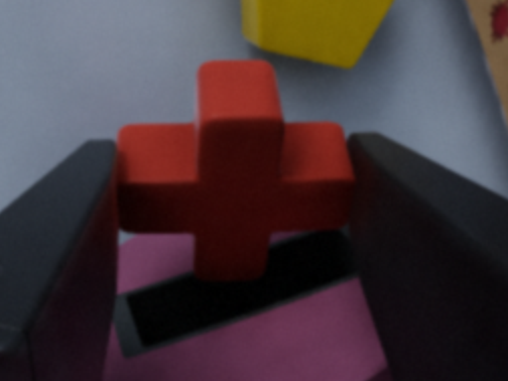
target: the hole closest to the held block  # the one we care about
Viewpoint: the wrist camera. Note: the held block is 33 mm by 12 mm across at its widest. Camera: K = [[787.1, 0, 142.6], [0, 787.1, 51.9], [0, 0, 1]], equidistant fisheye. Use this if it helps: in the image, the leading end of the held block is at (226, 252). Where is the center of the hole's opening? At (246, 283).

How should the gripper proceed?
Tilt the held block's tail end 11.9° to the left and 21.3° away from the viewer, pivoting on its leading end. Turn it 14.8° anticlockwise, as seen from its tail end. Move the held block 1.9 mm to the right and 4.1 mm toward the viewer. Then guide it straight in.
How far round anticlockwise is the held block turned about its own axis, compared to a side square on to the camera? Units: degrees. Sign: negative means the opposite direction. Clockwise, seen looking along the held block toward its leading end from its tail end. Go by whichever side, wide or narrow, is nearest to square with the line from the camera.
7.2
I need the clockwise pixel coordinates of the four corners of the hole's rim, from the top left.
(125, 296), (334, 224), (374, 265), (143, 348)
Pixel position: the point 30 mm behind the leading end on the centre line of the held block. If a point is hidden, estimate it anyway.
(238, 103)
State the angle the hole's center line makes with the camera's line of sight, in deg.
57.1°
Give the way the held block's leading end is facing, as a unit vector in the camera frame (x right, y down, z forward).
[0.02, 0.81, 0.59]
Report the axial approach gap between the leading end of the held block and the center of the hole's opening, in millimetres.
3.8 mm
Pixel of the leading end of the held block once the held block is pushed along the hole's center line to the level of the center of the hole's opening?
(231, 272)
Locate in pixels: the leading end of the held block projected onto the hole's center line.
(241, 262)
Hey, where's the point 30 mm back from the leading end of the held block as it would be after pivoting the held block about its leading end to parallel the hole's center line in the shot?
(182, 73)
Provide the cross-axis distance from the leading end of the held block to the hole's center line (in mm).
4.5 mm
